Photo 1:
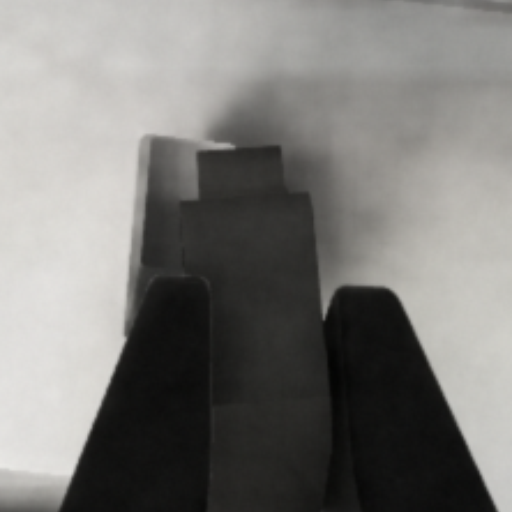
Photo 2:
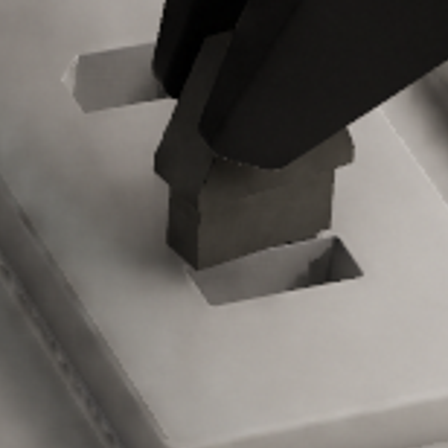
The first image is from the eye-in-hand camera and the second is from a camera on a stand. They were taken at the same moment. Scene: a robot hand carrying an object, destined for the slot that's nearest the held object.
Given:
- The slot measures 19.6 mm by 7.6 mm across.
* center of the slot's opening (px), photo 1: (178, 245)
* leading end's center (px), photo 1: (243, 249)
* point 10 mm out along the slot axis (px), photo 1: (165, 318)
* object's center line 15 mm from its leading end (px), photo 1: (255, 363)
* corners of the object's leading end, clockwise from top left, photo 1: (196, 151), (280, 145), (288, 342), (208, 348)
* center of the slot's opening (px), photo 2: (274, 270)
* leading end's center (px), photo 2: (248, 235)
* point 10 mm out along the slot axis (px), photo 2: (286, 203)
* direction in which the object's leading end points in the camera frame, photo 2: [-0.09, 0.82, 0.57]
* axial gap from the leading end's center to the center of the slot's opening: 1.1 mm
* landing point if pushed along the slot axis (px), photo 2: (247, 243)
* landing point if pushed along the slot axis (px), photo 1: (244, 242)

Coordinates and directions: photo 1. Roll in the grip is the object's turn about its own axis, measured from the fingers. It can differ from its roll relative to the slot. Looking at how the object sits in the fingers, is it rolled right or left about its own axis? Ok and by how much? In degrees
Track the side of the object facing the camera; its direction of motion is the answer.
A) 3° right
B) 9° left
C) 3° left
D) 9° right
B

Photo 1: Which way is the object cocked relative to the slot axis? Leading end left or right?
left

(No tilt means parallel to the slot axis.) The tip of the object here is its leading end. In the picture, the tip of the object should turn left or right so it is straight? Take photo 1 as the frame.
right

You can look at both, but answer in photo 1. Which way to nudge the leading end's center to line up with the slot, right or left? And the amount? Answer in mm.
5.2 mm left

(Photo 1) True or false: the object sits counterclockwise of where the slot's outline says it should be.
True.

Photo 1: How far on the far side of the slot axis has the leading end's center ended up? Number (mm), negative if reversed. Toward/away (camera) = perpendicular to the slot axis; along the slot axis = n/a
-1.2

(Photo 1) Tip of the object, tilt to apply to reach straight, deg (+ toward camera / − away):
2°

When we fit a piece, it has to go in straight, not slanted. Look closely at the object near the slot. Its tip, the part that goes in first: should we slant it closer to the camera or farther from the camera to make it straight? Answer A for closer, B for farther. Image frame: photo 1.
A

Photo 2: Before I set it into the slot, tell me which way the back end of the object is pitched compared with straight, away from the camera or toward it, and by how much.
Away from the camera by 5°

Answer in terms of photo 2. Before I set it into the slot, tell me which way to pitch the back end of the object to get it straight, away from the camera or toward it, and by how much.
Toward the camera by 5°

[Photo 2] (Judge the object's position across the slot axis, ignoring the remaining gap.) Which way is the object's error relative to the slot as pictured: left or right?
Left

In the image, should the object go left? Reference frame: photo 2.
No
